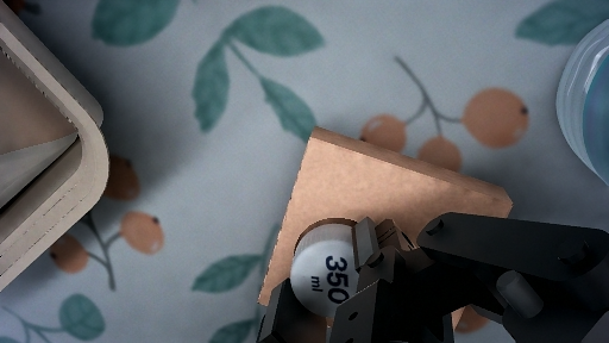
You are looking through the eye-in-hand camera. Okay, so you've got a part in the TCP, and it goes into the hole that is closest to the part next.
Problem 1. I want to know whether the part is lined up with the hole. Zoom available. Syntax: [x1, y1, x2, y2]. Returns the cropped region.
[240, 160, 400, 320]
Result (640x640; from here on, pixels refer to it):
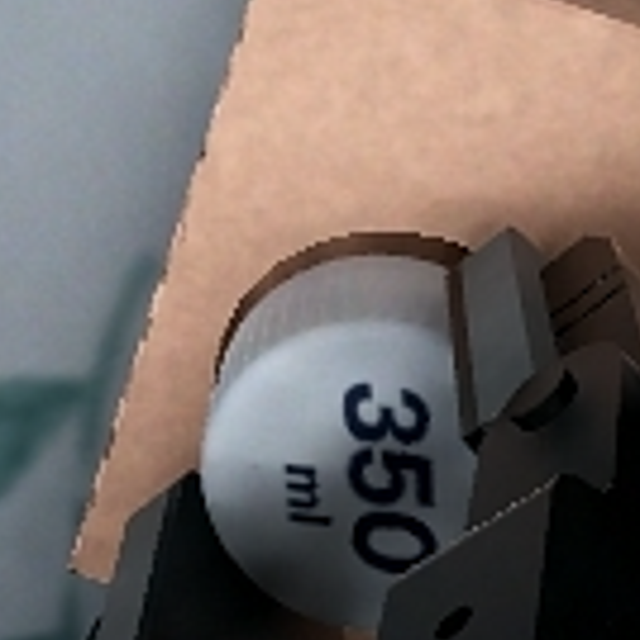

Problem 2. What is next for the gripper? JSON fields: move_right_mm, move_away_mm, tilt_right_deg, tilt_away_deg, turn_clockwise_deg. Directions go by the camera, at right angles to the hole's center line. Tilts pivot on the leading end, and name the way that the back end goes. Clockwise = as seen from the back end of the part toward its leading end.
{"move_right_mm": 0.5, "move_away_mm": -0.1, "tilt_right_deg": -1, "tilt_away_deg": 0, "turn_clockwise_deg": 0}

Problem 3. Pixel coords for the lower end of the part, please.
[382, 406]

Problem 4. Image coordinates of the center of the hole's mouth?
[390, 395]

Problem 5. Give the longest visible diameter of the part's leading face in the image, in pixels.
333 px

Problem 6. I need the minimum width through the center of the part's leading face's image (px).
296 px

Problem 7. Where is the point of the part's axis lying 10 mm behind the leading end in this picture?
[377, 459]

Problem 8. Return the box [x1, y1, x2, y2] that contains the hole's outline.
[214, 230, 571, 551]

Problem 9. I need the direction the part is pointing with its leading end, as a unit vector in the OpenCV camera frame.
[0.10, -0.30, 0.95]

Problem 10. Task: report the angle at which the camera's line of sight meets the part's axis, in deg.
27 degrees

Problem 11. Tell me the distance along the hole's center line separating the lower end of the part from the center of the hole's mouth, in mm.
2.2 mm

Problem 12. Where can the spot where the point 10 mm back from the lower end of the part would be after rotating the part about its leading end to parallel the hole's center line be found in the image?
[374, 459]

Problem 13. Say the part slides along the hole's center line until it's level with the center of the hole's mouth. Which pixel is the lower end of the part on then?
[384, 395]

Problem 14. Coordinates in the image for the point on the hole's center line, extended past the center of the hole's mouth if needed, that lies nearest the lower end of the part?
[389, 406]
